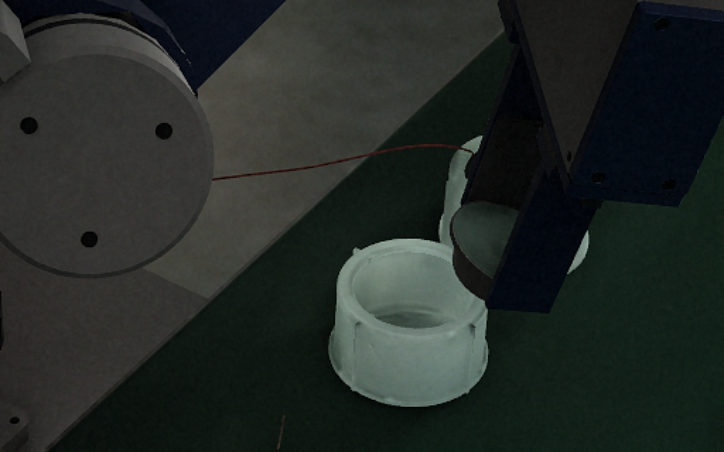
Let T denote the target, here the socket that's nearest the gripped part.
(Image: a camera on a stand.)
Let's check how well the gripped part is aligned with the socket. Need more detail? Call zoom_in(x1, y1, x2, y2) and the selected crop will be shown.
zoom_in(324, 52, 724, 452)
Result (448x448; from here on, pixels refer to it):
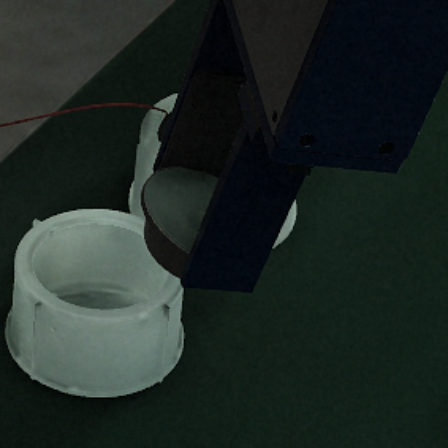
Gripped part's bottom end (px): (183, 253)
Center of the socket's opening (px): (100, 262)
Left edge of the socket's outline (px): (32, 256)
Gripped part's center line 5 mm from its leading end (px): (189, 244)
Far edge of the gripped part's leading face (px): (185, 225)
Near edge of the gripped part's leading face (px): (182, 283)
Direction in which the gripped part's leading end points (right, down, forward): [-0.40, 0.70, 0.59]
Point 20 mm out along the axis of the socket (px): (103, 221)
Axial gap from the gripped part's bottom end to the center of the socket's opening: 5 mm
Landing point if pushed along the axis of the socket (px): (182, 264)
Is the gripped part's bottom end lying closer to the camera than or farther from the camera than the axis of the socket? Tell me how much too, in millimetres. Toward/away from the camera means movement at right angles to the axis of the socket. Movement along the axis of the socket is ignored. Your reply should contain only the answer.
Farther, 3 mm
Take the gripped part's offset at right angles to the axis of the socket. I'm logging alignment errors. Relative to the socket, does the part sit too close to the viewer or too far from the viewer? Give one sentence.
It sits too far from the viewer.
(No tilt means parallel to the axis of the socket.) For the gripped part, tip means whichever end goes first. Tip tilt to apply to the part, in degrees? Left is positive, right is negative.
-21°
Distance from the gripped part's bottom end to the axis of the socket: 30 mm
